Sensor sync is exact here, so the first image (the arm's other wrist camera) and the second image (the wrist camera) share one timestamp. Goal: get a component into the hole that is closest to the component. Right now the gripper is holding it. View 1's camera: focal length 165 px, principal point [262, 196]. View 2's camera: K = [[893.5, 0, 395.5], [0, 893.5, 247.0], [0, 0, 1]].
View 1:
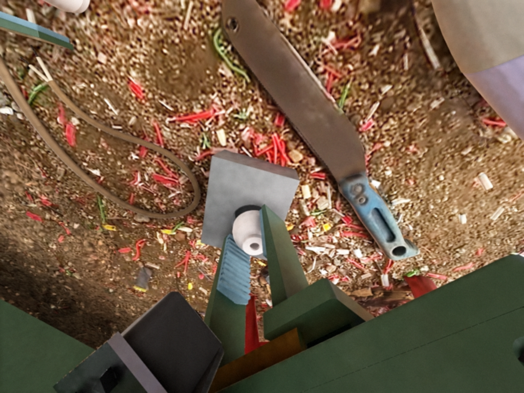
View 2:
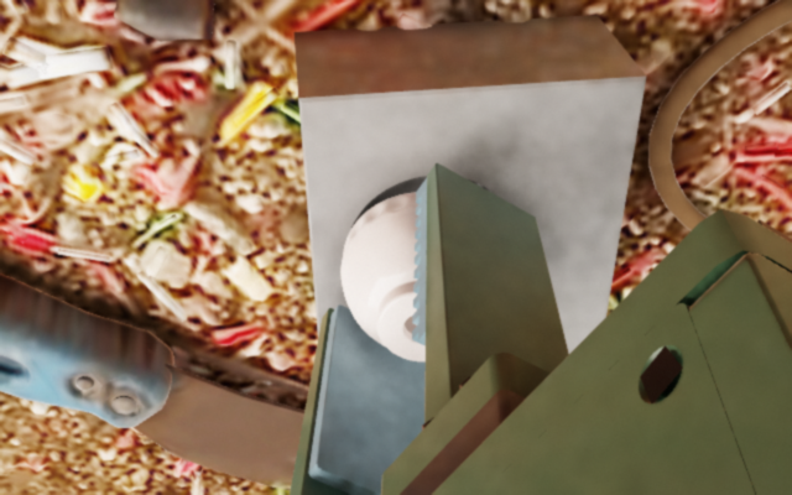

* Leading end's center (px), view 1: [253, 227]
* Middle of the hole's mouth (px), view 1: [252, 223]
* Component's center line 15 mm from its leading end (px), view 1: [254, 239]
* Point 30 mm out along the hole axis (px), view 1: [246, 247]
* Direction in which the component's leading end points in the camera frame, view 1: [-0.07, -0.46, 0.89]
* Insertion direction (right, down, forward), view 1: [0.09, -0.41, 0.91]
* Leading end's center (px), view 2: [424, 260]
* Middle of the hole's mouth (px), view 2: [431, 247]
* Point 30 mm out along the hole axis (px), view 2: [454, 338]
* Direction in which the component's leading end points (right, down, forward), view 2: [0.04, -0.57, 0.82]
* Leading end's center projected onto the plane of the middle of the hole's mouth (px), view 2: [421, 247]
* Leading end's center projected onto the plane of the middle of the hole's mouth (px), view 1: [254, 224]

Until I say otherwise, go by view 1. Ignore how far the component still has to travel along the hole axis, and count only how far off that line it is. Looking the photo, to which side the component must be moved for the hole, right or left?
Left

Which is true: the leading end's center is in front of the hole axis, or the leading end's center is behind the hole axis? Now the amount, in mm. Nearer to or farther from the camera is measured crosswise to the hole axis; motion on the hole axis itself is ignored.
0.3 mm behind

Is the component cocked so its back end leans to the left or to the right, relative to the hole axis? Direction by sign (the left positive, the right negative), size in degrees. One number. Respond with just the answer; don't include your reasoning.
-9

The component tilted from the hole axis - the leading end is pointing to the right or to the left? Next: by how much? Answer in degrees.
9° left
